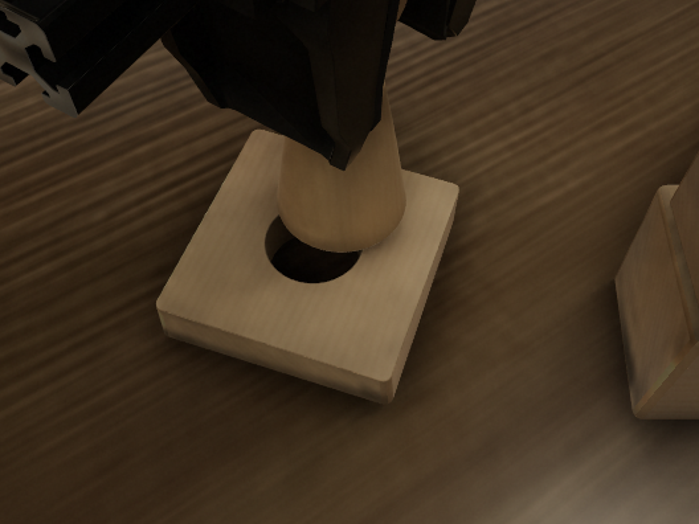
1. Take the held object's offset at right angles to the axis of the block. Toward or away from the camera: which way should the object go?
Toward the camera
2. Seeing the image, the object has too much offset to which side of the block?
The right
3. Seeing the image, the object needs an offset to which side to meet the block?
The left
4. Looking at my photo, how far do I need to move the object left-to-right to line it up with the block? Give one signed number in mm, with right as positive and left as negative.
-5.3 mm
